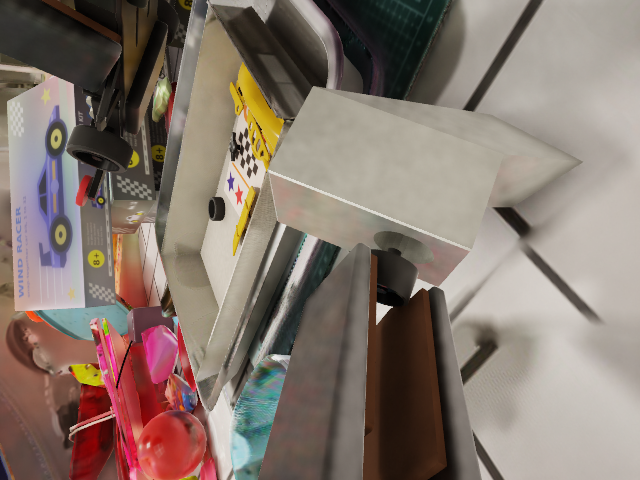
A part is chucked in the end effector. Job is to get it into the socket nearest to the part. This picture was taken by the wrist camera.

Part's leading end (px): (394, 251)
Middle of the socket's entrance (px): (403, 248)
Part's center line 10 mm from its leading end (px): (382, 283)
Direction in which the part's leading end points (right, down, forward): [0.38, -0.85, 0.35]
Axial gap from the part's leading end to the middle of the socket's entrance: 2.7 mm
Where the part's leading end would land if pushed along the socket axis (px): (398, 243)
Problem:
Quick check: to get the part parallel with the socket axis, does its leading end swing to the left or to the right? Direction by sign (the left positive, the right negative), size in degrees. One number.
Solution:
-1
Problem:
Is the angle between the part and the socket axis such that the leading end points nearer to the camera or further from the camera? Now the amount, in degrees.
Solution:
0°
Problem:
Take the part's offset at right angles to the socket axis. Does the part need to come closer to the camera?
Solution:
No.
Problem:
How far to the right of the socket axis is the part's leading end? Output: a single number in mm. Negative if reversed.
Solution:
-1.8
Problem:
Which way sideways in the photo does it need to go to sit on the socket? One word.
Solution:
right
